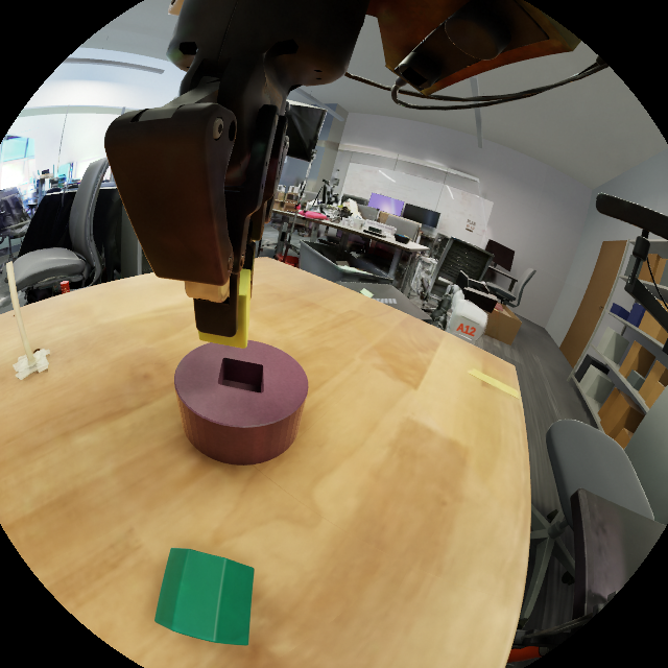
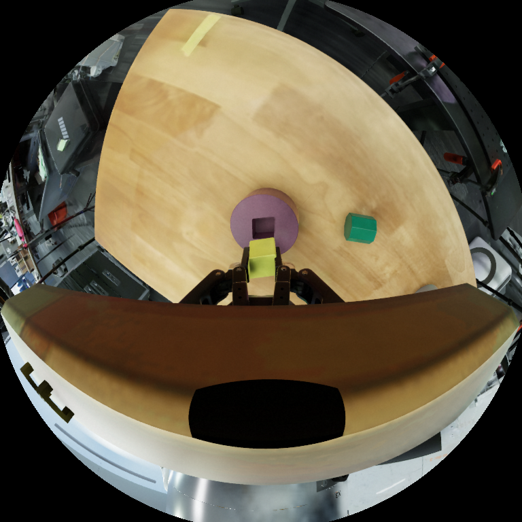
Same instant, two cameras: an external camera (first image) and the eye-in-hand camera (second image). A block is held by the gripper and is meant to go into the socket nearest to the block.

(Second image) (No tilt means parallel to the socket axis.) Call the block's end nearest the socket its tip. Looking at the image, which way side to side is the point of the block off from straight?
Left
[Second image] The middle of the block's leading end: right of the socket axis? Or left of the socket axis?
right
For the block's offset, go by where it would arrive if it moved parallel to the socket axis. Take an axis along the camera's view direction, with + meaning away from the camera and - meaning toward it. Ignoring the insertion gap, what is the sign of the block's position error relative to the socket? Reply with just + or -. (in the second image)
+
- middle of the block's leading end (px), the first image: x=225, y=329
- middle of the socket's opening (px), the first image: x=241, y=374
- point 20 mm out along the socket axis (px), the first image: x=243, y=349
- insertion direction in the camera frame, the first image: [-0.23, 0.86, 0.45]
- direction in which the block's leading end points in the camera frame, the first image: [-0.21, 0.77, 0.61]
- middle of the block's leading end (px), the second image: x=262, y=249
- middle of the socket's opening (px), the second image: x=263, y=228
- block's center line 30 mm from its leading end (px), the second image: x=261, y=264
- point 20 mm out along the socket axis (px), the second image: x=260, y=235
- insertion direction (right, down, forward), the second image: [0.19, -0.56, 0.81]
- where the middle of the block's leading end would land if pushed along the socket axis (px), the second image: x=266, y=235
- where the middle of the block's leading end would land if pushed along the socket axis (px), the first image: x=224, y=375
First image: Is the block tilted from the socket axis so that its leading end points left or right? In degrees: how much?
right, 4°
